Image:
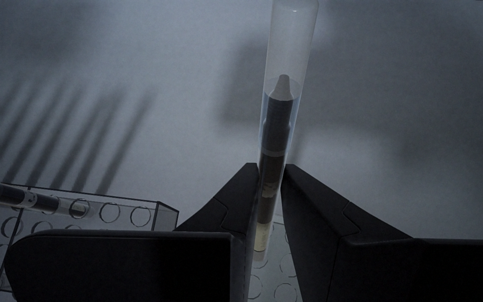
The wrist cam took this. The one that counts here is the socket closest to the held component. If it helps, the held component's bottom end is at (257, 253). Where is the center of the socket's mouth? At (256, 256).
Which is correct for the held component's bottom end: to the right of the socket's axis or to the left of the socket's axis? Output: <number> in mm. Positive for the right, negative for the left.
0.5
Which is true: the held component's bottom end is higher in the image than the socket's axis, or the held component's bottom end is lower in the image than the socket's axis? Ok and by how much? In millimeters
1.7 mm higher
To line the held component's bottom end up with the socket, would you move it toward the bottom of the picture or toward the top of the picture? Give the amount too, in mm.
1.7 mm down
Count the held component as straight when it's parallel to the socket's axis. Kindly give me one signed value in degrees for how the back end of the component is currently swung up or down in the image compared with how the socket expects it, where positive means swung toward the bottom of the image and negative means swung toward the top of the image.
-23.0°
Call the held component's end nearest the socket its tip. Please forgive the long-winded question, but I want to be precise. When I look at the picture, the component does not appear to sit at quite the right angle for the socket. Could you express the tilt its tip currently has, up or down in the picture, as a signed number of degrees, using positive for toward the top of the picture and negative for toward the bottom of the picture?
-23.0°
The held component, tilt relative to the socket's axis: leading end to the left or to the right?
left
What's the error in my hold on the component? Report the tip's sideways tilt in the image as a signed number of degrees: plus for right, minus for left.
-5.0°
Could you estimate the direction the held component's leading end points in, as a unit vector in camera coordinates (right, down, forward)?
[-0.02, 0.66, 0.75]
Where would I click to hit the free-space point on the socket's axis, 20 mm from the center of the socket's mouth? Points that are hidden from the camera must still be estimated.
(255, 257)
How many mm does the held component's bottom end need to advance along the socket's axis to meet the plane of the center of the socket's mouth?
Unclear from nearly end-on: roughly 1 to 20 mm. A side view would settle it.
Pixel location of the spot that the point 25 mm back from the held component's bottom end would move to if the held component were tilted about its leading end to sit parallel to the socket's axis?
(256, 254)
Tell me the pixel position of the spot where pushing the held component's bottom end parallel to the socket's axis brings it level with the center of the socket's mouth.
(257, 253)
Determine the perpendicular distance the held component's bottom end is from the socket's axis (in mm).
1.8
